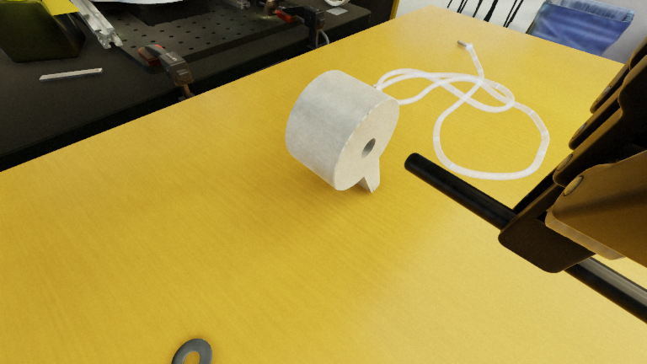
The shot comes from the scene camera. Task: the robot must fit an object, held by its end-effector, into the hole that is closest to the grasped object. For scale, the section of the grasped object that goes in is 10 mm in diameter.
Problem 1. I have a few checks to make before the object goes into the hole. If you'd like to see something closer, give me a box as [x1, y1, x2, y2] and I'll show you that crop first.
[330, 60, 480, 210]
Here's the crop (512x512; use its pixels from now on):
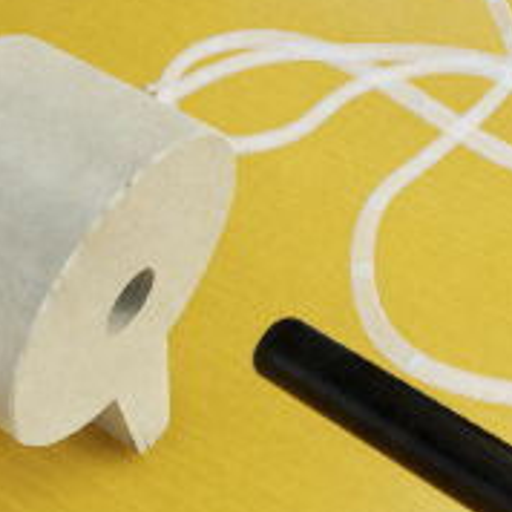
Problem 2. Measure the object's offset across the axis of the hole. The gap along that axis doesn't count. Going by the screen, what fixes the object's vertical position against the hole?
Bring it lower
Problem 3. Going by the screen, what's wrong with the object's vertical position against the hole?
It's high
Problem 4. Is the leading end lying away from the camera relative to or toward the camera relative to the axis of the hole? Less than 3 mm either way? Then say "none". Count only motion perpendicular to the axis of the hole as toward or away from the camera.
toward
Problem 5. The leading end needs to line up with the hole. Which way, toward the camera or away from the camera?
away
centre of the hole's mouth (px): (130, 302)
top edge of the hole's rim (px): (152, 268)
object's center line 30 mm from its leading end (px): (456, 457)
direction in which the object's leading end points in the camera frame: [-0.72, -0.57, 0.40]
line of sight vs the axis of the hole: 70.9°
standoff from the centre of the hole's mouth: 22.6 mm
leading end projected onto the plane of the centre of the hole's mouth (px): (140, 263)
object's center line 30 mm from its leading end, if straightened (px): (457, 455)
